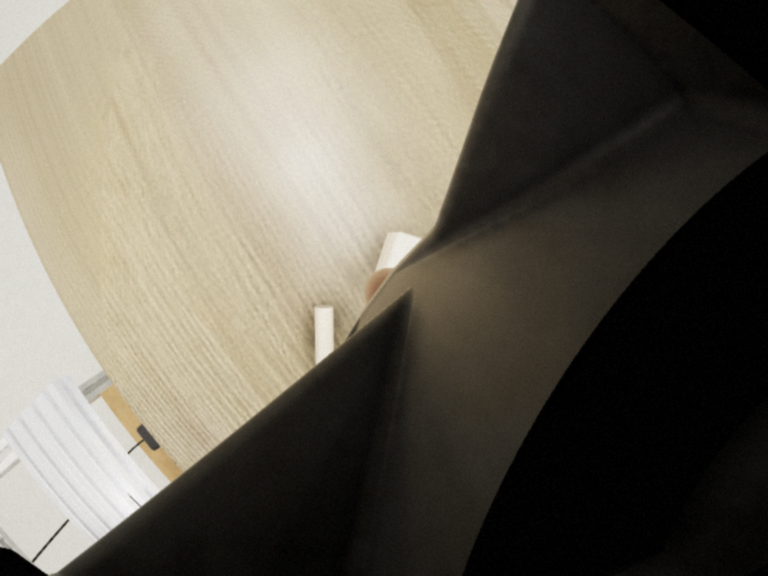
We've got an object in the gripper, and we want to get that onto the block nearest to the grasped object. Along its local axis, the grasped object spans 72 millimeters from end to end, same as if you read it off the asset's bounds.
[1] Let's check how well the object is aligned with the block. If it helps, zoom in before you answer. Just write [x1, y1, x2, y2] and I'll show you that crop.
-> [220, 100, 540, 420]
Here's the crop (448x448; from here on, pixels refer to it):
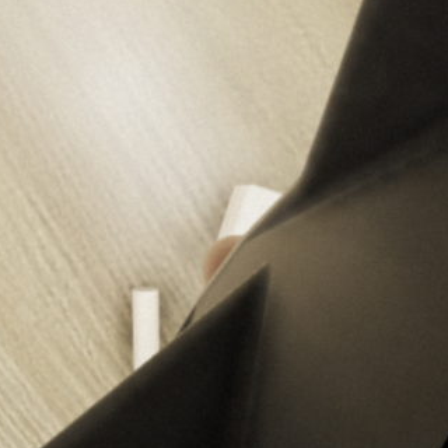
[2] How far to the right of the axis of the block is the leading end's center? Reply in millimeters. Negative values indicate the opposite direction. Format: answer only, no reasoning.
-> -17.9
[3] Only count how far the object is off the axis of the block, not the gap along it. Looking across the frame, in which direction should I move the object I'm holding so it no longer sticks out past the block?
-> To the right.
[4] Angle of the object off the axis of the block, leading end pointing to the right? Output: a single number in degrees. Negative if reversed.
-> +1
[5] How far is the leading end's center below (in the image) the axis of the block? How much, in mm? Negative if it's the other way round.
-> +3.6
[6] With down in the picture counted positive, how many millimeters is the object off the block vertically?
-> 3.6 mm
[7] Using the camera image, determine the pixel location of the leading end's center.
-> (236, 268)
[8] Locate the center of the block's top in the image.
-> (281, 244)
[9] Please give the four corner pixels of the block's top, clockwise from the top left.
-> (250, 182), (341, 214), (311, 304), (219, 276)
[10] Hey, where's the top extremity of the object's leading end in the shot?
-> (236, 234)
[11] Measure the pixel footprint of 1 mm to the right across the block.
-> 3.2
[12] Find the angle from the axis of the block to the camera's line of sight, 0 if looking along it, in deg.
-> 15 deg
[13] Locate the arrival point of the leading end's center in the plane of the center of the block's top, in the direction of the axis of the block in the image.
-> (222, 257)
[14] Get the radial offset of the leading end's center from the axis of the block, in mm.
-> 18.2 mm
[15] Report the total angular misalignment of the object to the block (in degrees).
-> 1 deg
